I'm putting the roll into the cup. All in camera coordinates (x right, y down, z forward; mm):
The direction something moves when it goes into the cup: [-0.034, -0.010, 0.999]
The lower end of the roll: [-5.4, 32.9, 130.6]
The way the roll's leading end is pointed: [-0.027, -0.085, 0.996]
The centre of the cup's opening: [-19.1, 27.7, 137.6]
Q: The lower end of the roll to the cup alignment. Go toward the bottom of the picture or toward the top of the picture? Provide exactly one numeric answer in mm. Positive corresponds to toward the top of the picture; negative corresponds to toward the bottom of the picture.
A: +5.1
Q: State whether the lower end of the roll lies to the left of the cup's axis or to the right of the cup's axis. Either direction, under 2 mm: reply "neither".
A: Right
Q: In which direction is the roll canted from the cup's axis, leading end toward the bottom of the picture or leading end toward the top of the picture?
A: Up
